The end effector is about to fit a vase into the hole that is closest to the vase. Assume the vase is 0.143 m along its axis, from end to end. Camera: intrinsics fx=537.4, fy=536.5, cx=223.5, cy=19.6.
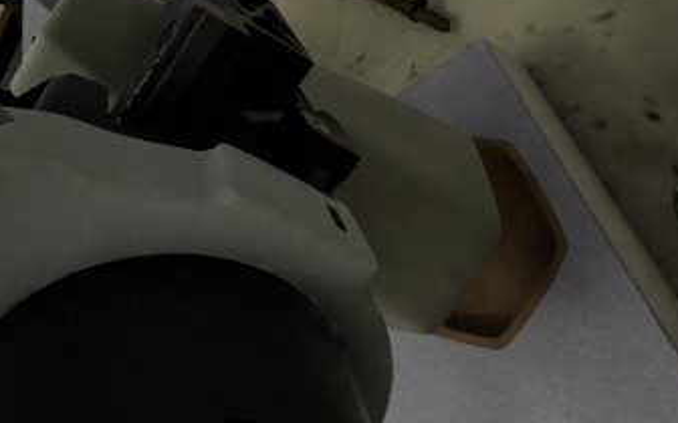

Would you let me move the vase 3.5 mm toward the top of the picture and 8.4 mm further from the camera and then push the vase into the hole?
Not yet. Swing the vase's back end 7 degrees toward the bottom of the picture and 15 degrees nearer to the camera, pivoting on its leading end. Then make that move, and push it straight in.
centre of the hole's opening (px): (452, 230)
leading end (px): (414, 226)
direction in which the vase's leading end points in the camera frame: [0.84, 0.50, 0.22]
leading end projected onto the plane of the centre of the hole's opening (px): (470, 246)
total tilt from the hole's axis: 17 degrees
